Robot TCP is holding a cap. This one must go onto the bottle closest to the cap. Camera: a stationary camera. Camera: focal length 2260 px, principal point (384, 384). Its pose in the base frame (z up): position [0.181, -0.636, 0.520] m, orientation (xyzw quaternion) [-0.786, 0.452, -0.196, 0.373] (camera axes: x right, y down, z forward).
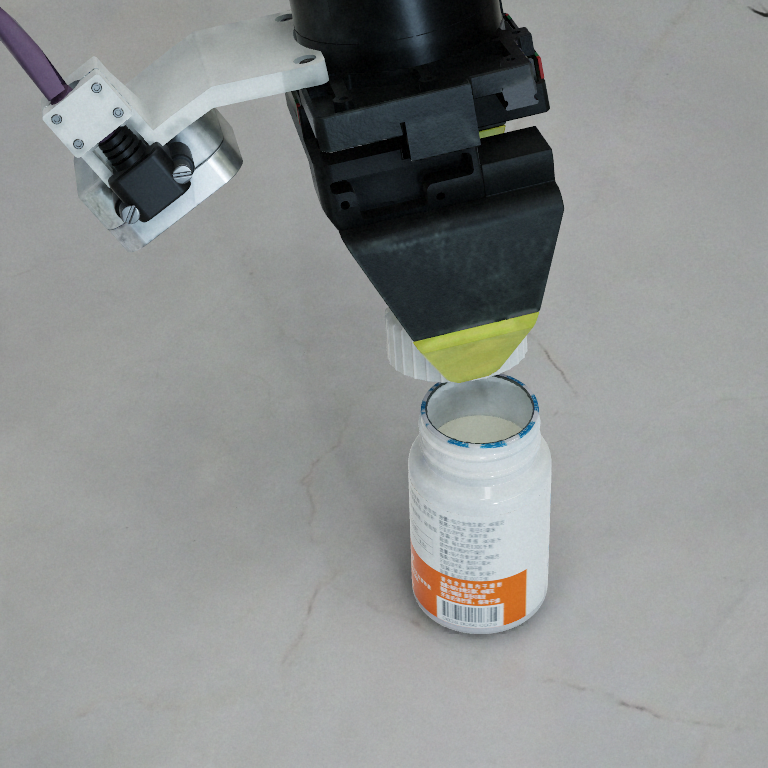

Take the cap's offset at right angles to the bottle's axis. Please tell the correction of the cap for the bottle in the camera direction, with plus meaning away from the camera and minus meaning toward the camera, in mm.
-11.2 mm
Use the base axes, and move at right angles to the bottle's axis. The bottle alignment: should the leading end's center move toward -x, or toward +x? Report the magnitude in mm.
6.5 mm -x
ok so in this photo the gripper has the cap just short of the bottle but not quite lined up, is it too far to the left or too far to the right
too far to the left
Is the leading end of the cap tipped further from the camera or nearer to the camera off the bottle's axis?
Nearer
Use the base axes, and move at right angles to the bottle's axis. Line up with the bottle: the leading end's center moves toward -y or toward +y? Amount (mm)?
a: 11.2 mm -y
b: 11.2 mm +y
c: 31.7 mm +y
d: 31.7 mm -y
a
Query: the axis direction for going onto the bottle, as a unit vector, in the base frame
[0.00, 0.00, -1.00]
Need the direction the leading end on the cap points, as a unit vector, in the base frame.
[-0.19, -0.17, -0.97]
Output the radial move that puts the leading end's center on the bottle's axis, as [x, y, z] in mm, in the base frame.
[-6.5, -11.2, 0.0]
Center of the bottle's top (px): (479, 407)
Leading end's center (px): (457, 352)
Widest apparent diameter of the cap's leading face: 140 px
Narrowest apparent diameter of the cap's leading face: 59 px
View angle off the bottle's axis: 49.2°
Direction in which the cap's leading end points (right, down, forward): [0.08, 0.90, 0.43]
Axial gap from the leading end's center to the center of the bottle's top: 12.2 mm
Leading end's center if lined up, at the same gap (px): (479, 376)
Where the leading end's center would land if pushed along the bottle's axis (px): (457, 383)
